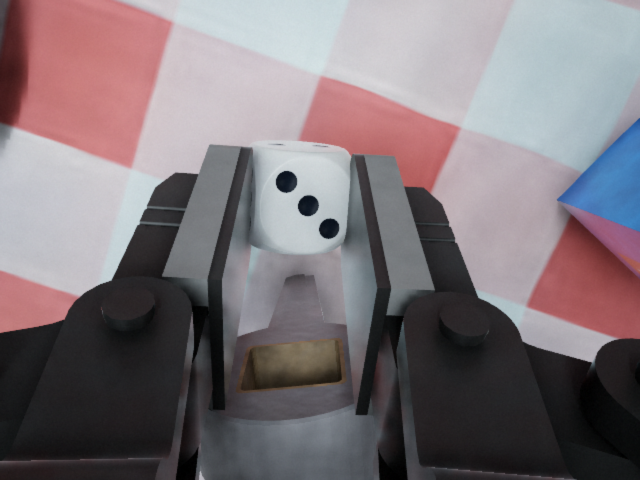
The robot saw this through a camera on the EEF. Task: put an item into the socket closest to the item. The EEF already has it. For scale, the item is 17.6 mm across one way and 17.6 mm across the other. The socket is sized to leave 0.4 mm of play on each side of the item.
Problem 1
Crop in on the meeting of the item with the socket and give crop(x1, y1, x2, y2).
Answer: crop(110, 50, 500, 440)
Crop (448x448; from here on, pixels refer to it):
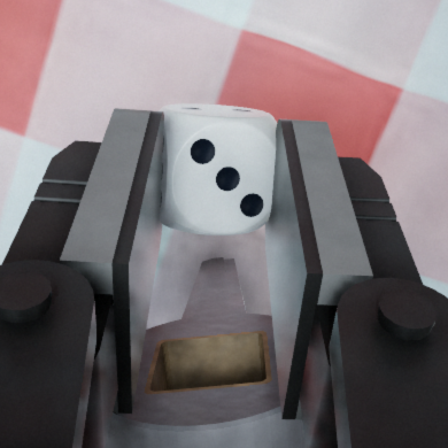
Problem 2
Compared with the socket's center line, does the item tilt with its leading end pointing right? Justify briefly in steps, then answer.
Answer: Leading end at (210, 220)
10 mm back along its center line: (214, 158)
If it were straight, that would be at (203, 158)
The difference has a component of 10.5 px right
At about 6.45 px/mm, that's 10.5 / 6.45 = 1.6 mm
Its back end leans asin(1.6 / 10) = 9° that way, so its leading end points left
=> No
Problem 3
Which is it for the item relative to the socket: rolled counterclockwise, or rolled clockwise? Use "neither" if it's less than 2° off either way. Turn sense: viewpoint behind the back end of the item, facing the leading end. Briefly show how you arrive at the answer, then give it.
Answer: Across its leading end, its midline runs from (155, 221) to (262, 220)
Matched to the socket, that would run from (155, 217) to (265, 224)
So it's rolled about 15° counterclockwise
=> Counterclockwise
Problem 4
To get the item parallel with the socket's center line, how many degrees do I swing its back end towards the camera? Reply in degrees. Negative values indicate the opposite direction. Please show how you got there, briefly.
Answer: Leading end at (210, 220)
10 mm back along its center line: (214, 158)
If it were straight, that would be at (203, 158)
The difference has a component of 0.3 px towards the camera
At about 1.0 px/mm, that's 0.3 / 1.0 = 0.3 mm
Its back end leans asin(0.3 / 10) = 2° that way, so its leading end points away from the camera
=> -2
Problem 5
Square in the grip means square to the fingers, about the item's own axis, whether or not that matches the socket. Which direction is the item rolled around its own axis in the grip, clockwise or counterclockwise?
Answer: Counterclockwise
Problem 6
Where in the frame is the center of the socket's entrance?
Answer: (209, 359)
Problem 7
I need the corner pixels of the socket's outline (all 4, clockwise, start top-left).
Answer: (161, 341), (262, 332), (266, 381), (148, 392)
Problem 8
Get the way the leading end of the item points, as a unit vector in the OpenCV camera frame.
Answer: [-0.07, 0.96, 0.26]
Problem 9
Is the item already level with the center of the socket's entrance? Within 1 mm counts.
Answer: No
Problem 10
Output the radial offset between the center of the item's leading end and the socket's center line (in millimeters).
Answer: 2.6 mm
